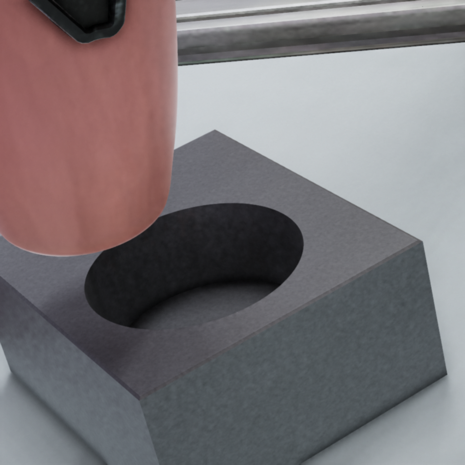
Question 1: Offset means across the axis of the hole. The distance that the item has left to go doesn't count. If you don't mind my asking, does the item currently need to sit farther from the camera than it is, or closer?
farther
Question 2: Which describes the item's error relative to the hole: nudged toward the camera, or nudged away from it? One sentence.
It's nudged toward the camera.
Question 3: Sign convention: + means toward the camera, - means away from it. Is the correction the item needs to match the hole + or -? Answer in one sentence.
The correction is -.
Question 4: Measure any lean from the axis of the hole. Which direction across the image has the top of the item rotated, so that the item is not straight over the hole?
Right
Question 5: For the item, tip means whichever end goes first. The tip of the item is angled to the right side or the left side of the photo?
It is angled to the left side.
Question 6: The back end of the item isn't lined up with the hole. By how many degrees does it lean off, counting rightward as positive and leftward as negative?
+4.9°
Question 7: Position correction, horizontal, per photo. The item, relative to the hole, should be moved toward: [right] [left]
Right
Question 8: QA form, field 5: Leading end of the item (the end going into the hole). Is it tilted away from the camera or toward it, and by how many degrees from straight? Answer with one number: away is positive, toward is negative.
7.8°
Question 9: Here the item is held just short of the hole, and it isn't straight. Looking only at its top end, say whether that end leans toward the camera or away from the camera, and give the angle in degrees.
Toward the camera, 7.8°
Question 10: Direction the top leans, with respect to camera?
Toward the camera.
